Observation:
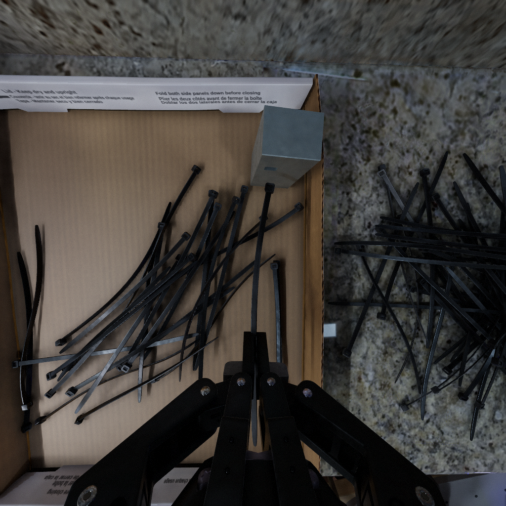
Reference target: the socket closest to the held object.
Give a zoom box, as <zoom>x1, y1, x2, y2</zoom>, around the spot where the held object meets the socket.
<zoom>230, 150, 330, 250</zoom>
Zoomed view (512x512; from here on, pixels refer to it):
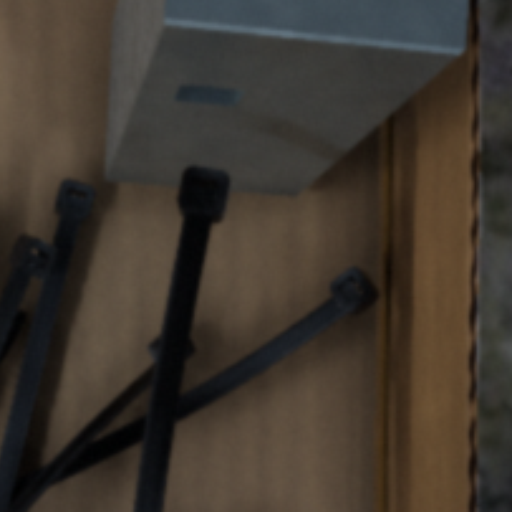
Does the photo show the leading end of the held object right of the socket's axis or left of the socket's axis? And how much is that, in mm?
0.3 mm right
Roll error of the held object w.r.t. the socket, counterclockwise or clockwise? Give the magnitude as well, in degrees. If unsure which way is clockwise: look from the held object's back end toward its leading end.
14° counterclockwise
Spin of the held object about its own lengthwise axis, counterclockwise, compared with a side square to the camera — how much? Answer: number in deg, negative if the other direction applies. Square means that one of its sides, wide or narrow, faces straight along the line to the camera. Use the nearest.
+4
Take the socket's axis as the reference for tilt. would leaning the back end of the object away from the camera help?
yes
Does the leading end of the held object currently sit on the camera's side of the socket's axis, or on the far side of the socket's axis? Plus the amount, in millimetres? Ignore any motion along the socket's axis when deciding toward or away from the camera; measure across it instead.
0.1 mm to the camera's side
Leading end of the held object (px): (206, 169)
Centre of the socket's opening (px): (209, 95)
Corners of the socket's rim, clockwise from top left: (181, 84), (246, 90), (235, 106), (173, 100)
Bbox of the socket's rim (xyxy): [173, 84, 246, 106]
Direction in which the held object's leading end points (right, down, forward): [0.06, -1.00, 0.05]
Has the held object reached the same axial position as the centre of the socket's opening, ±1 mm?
No
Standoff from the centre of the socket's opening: 11.3 mm
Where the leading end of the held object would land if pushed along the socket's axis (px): (210, 95)
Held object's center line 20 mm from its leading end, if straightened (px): (199, 299)
